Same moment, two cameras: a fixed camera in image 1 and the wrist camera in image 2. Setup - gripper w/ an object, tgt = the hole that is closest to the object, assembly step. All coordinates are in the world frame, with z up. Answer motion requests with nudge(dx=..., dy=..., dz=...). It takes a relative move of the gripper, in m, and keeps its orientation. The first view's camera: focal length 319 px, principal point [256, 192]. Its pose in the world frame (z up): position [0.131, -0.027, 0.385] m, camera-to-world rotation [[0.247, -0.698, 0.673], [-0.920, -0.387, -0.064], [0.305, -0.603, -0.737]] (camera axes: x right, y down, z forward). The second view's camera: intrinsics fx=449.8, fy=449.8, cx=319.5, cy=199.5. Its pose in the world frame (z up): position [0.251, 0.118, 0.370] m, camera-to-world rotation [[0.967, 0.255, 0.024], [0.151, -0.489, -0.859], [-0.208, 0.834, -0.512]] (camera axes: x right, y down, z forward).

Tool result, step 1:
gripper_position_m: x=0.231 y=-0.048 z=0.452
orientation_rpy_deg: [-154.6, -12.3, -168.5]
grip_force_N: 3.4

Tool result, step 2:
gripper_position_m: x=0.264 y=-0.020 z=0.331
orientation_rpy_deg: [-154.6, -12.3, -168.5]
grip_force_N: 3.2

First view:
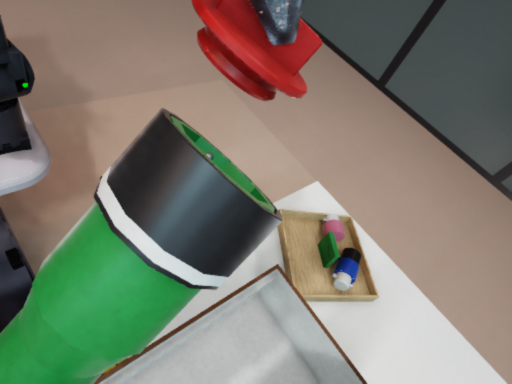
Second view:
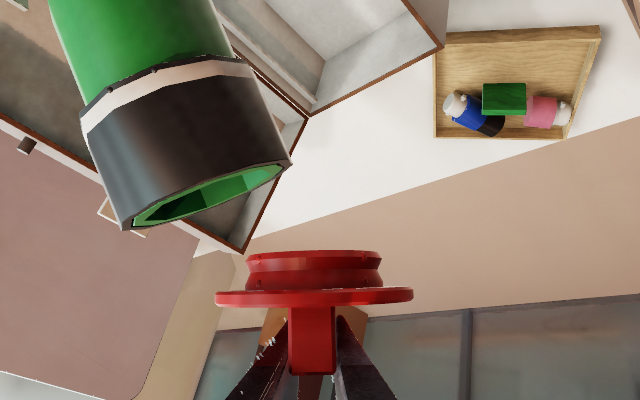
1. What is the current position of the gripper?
x=0.264 y=-0.020 z=0.331
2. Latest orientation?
[-154.6, -12.3, -168.5]
